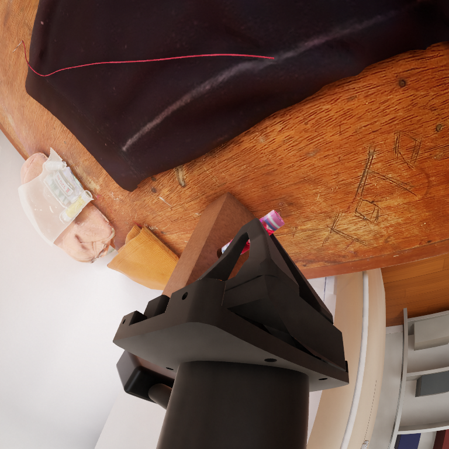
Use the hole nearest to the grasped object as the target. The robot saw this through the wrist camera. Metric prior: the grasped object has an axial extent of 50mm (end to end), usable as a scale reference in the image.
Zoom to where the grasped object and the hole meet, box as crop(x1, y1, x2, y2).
crop(190, 190, 290, 290)
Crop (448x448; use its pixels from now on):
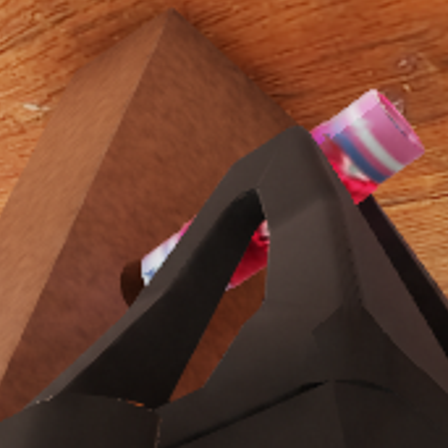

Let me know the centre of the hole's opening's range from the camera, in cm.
17.4 cm

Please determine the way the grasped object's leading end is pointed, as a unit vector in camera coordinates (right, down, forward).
[-0.70, 0.56, 0.44]

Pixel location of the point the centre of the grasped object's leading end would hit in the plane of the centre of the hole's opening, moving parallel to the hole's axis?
(150, 291)

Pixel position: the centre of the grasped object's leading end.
(165, 286)

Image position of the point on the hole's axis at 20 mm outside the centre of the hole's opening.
(233, 265)

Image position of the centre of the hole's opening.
(154, 294)

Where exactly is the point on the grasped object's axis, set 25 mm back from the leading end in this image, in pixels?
(276, 208)

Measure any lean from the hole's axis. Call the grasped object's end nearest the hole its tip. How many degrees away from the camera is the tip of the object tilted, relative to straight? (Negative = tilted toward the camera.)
-16°

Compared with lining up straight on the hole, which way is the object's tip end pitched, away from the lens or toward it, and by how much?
Toward the lens, 16°

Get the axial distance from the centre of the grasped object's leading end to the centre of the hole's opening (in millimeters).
4.1 mm

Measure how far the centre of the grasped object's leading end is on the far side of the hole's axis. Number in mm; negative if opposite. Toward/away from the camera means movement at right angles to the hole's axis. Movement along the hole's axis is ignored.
-0.6
